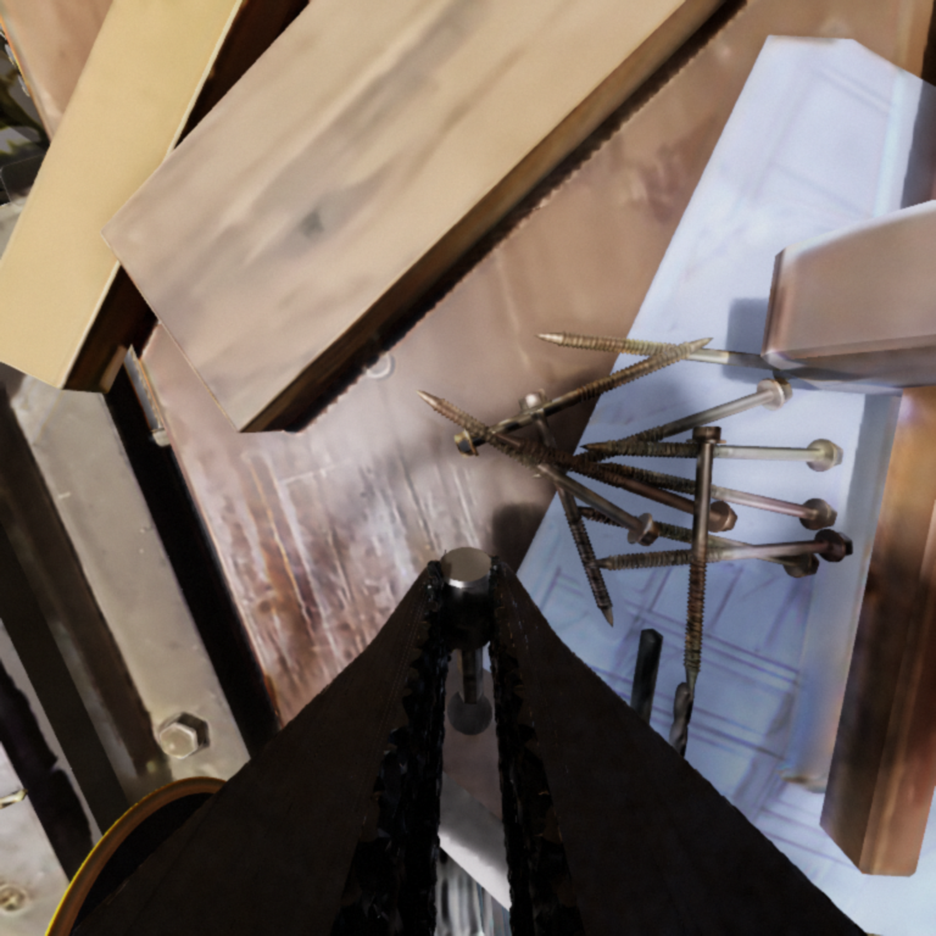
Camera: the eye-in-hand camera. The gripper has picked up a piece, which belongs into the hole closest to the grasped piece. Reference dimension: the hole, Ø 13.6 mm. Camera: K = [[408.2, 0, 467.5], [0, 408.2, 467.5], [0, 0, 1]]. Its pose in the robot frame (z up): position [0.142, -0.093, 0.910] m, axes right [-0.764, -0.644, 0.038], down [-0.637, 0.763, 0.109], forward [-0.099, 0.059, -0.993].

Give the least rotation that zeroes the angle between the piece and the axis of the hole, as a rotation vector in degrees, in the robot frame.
[1, -3, -7]

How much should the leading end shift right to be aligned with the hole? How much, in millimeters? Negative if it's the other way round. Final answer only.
0.3

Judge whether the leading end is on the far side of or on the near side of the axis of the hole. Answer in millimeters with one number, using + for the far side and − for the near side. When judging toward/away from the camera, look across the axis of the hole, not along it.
-3.4

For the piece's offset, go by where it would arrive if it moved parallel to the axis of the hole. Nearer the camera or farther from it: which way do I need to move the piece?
Farther from it.

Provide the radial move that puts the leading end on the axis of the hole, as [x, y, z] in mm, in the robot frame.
[0.0, -1.6, -3.1]

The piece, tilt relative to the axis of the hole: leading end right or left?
Right

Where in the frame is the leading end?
(471, 695)

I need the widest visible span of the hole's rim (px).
48

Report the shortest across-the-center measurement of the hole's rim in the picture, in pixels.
44

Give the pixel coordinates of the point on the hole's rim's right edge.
(492, 716)

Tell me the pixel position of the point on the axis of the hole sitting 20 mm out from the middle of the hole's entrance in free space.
(477, 668)

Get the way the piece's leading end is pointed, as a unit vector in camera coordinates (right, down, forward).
[0.03, 0.87, 0.48]

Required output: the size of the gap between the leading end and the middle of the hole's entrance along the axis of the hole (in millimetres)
13.2

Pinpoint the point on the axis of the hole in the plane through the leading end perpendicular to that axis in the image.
(474, 683)

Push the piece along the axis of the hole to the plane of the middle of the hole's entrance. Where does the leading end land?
(466, 722)
